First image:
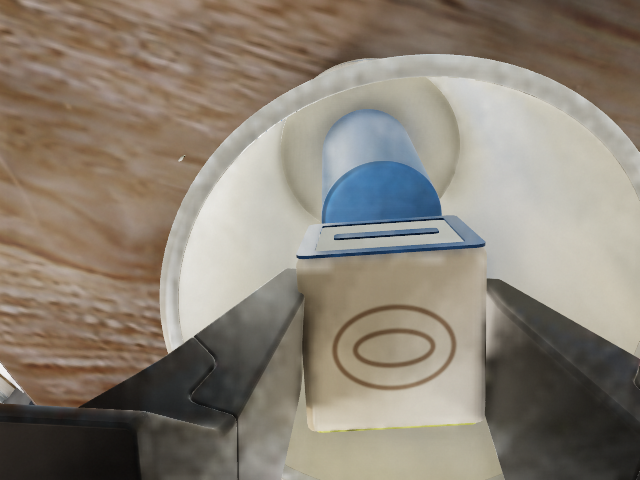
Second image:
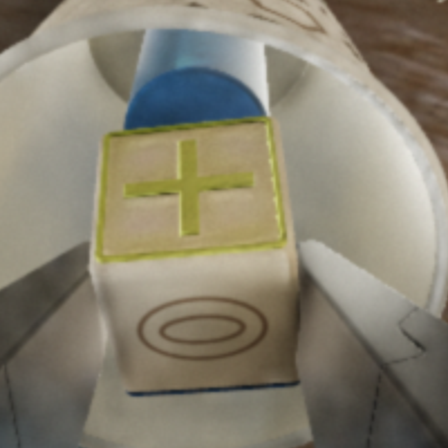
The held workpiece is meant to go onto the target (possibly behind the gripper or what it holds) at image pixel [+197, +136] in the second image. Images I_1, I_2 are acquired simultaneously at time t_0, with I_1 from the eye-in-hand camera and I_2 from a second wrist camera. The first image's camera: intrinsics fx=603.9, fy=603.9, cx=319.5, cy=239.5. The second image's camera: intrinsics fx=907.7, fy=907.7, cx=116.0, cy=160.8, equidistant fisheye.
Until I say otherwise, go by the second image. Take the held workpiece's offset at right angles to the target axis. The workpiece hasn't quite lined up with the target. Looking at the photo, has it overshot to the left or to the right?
It has overshot to the right.

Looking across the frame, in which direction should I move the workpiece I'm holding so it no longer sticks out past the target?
To the left.

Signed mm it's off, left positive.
-1.1 mm

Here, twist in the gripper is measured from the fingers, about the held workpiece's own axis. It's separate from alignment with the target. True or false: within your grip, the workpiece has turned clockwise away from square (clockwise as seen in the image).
False

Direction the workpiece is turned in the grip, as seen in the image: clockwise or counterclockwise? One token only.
counterclockwise

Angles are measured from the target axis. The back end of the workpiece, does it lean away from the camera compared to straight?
Yes

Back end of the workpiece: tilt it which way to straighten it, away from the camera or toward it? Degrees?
Toward the camera, 10°

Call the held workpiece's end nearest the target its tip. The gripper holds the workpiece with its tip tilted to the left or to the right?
The tip is tilted to the left.

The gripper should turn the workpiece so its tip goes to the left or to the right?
So the tip goes to the right.

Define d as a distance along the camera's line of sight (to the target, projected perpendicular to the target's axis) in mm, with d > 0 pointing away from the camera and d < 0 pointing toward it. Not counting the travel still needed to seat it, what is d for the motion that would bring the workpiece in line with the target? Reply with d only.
4.6

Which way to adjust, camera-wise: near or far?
Far.

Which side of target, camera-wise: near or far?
Near.
